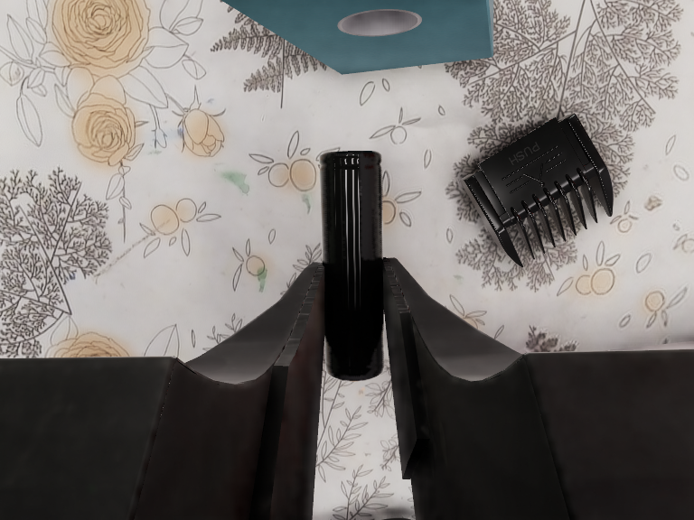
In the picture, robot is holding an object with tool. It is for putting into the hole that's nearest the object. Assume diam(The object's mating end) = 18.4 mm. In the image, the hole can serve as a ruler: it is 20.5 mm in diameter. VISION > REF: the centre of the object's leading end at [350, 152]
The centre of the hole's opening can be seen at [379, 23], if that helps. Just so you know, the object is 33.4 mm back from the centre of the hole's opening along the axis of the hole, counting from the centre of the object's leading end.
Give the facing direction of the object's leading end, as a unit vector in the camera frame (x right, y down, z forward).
[-0.02, -0.99, -0.16]
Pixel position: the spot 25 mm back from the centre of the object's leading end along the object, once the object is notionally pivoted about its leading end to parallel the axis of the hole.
[353, 237]
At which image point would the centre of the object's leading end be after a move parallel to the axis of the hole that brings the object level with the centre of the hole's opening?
[345, 30]
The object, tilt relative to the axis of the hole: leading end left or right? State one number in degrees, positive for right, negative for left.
1.2
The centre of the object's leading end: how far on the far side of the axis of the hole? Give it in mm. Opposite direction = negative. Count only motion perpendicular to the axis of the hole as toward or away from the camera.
4.1
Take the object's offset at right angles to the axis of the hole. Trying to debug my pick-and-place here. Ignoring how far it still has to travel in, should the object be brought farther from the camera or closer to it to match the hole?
Closer
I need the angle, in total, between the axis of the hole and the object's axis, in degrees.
1.2
